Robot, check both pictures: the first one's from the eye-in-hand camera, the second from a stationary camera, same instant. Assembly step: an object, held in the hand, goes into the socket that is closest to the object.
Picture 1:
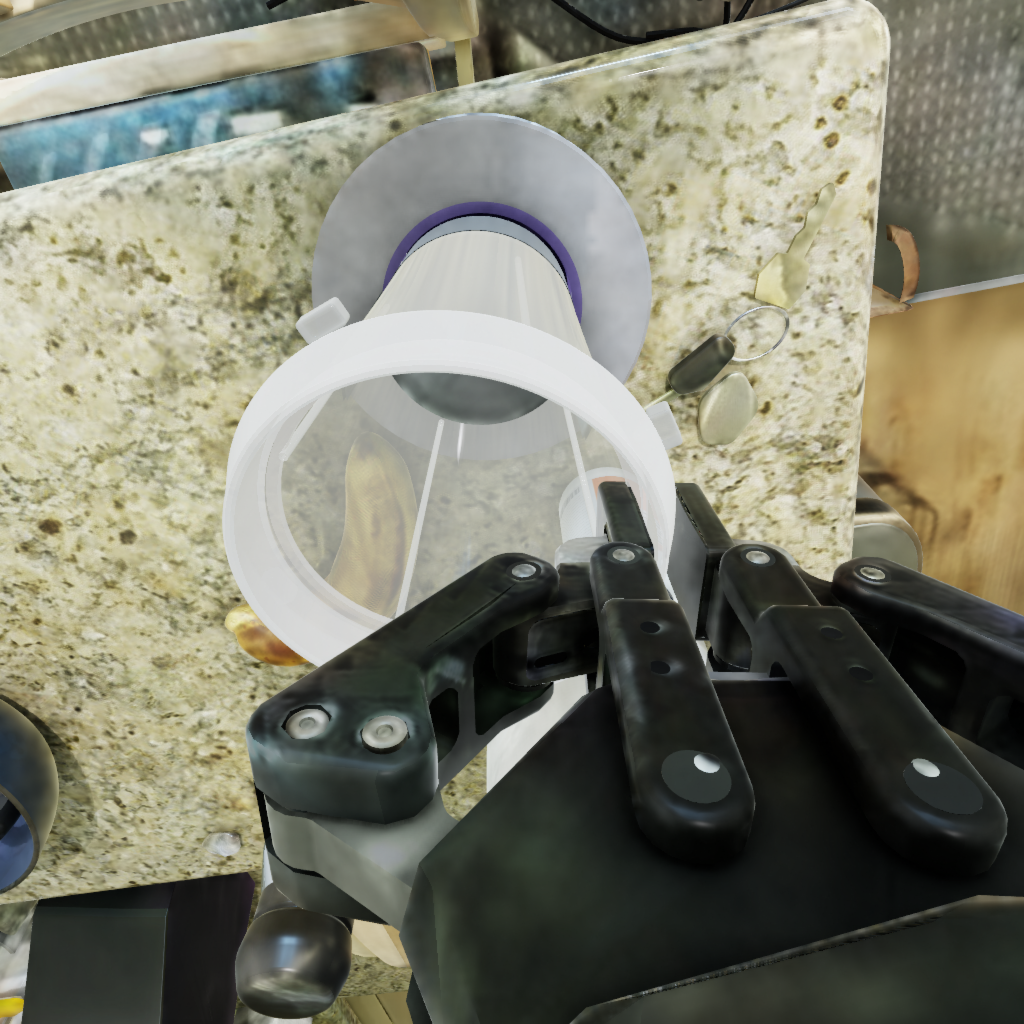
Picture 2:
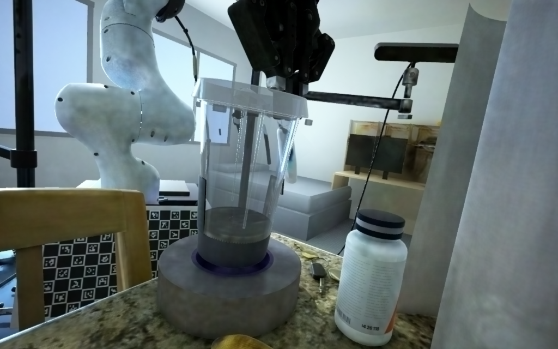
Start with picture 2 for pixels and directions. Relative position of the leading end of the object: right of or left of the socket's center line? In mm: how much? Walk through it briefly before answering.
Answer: Leading end at (232, 248), socket at (233, 255)
Gap along the axis ≈ 6.2 mm
Pushed straight in, it lands at (231, 254)
Its miss has a component of 1.9 px left
Scale that way ≈ 0.98 px/mm
Offset = 1.9 / 0.98 = 1.9 mm
=> Left, 1.9 mm
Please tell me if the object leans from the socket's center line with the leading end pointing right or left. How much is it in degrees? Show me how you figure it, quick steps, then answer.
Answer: Leading end at (232, 248)
50 mm back along its center line: (238, 203)
If it were straight, that would be at (236, 201)
The difference has a component of 2.0 px right
At about 1.01 px/mm, that's 2.0 / 1.01 = 2.0 mm
Its back end leans asin(2.0 / 50) = 2° that way, so its leading end points left
=> Left, 2°
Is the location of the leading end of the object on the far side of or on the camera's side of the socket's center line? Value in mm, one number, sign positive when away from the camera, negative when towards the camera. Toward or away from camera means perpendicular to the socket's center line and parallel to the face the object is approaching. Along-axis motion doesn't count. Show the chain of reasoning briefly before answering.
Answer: Picture 2: leading end at (232, 248), socket at (233, 255)
Picture 1: leading end at (481, 306), socket at (482, 310)
Let g be the gap along the axis, d the offset away from picture 2's camera, and s the offset to the right in picture 2
s ≈ -1.9 mm
In picture 2 it looks 6.6 mm out along the axis: 0.9 g + 0.44 d = 6.6
In picture 1 it looks -1.3 mm out along the axis: 0.26 g - 0.83 d + 0.5 s = -1.3
Solving: g = 6.2 mm, d = 2.4 mm
=> 2.4
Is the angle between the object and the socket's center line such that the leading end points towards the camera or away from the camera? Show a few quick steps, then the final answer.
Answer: If it were straight, the object would be seen about 66° from end-on
It's seen about 60° from end-on
Its back end leans 66 - 60 = 6° towards the camera, so its leading end points away from the camera
=> Away
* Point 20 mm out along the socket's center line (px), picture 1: (481, 323)
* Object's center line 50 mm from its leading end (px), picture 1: (475, 358)
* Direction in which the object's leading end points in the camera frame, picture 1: [0.01, -0.60, 0.80]
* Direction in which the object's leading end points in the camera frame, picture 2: [-0.16, 0.96, 0.22]
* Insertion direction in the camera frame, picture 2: [-0.11, 0.98, 0.14]
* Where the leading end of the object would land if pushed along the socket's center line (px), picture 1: (482, 302)
